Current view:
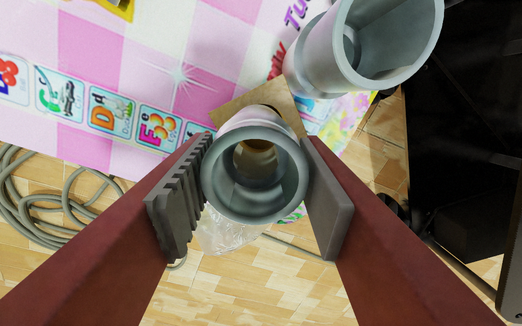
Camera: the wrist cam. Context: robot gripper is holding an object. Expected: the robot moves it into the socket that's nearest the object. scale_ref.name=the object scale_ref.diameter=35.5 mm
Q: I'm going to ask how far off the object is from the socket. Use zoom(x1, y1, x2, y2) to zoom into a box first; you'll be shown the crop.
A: zoom(210, 80, 340, 210)
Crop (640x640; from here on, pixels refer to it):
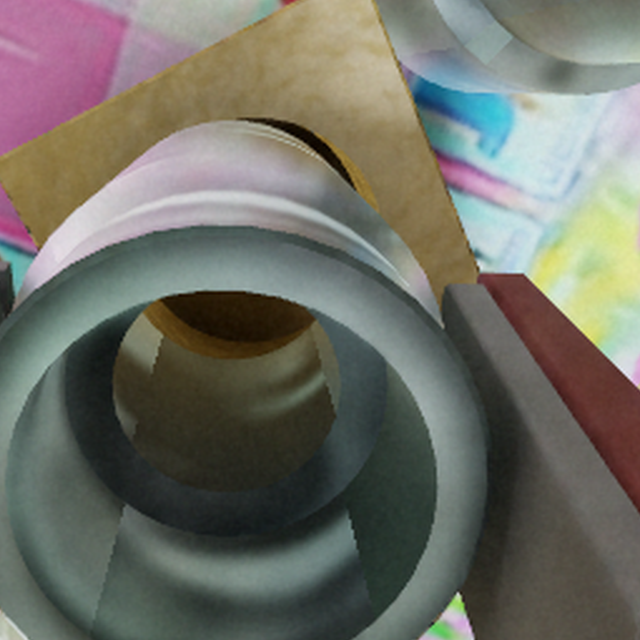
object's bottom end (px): [231, 256]
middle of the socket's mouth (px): [255, 255]
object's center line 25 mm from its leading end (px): [230, 301]
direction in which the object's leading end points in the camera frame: [-0.01, -0.36, 0.93]
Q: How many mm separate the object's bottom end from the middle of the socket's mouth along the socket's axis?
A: Can't tell exactly from nearly end-on: probably 0 to 6 mm. A look from the side would settle it.
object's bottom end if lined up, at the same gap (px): [256, 258]
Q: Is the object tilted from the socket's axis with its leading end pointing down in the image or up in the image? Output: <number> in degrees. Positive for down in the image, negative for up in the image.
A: -1
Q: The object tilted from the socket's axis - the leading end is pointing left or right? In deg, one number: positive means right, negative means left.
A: 2
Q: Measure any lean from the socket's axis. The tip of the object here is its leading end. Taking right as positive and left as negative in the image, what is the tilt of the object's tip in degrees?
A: 2°
